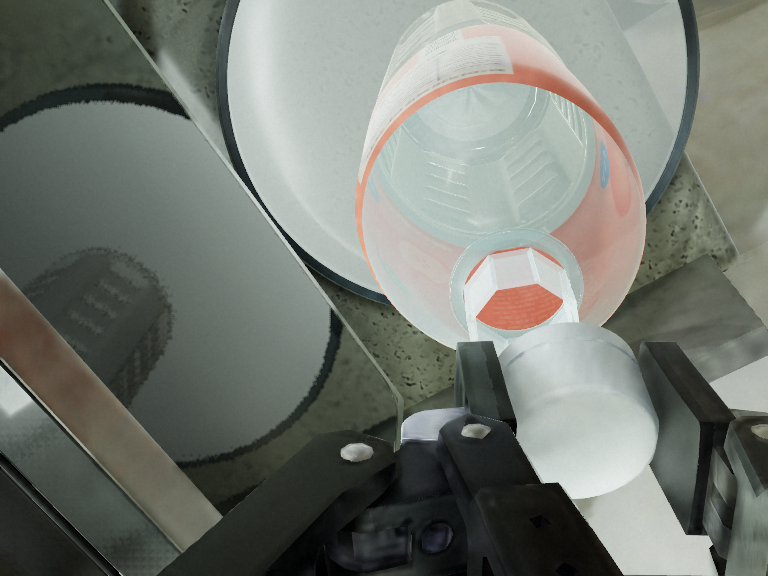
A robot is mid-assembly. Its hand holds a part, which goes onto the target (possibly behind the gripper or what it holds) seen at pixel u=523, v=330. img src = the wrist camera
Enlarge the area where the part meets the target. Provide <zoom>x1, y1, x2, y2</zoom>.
<zoom>380, 230, 700, 550</zoom>
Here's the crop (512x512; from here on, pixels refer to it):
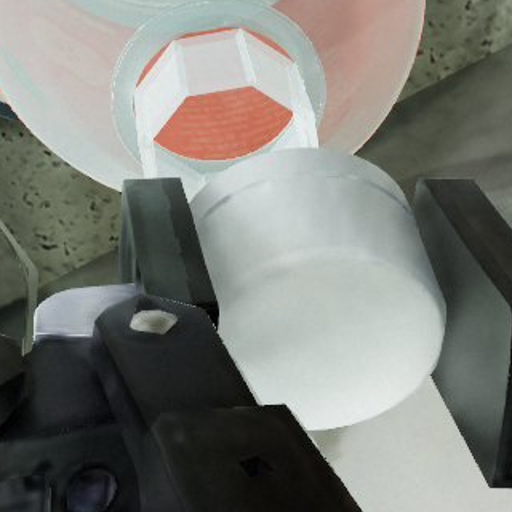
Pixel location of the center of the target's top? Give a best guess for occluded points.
[229, 160]
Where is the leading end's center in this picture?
[292, 240]
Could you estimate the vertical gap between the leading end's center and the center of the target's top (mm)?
10
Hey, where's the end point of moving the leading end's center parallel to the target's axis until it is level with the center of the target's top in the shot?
[282, 201]
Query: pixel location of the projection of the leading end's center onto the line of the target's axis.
[237, 197]
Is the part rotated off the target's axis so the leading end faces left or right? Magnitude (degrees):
0°
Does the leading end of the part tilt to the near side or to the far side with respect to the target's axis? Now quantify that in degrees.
10° to the near side
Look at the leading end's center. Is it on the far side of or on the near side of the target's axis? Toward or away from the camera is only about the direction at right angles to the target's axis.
far side
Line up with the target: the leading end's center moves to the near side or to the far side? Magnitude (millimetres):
8 mm to the near side
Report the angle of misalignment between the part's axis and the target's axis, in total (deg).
10
